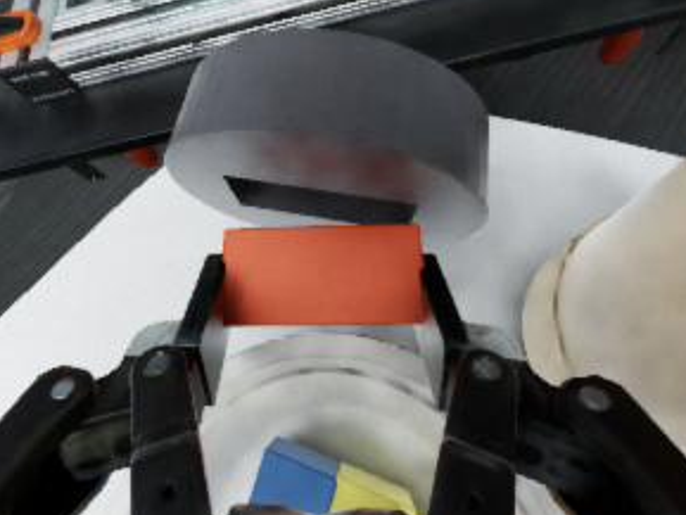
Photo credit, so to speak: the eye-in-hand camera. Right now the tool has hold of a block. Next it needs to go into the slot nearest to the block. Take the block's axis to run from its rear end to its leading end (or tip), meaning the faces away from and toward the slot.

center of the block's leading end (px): (321,230)
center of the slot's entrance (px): (318,205)
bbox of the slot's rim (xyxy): [221, 174, 418, 232]
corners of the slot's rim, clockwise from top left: (221,174), (418,205), (406,232), (240,205)
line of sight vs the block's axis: 83.6°
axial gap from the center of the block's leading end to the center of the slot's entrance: 9.1 mm
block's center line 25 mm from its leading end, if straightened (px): (307,310)
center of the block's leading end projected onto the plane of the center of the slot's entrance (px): (325,204)
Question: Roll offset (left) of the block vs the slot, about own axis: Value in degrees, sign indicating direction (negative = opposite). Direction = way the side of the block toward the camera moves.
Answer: -1.4
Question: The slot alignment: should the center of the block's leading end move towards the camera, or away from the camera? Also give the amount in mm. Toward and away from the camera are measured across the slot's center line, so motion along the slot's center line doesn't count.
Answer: Can't tell exactly from this view: somewhere between 1.0 mm towards and 10.0 mm away. I'd look again from closer, or from another side.
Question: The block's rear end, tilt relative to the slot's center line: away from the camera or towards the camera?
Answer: away
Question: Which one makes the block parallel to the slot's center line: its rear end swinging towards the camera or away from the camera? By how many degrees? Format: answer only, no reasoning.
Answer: towards, 8.3°
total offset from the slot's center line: 3.1 mm
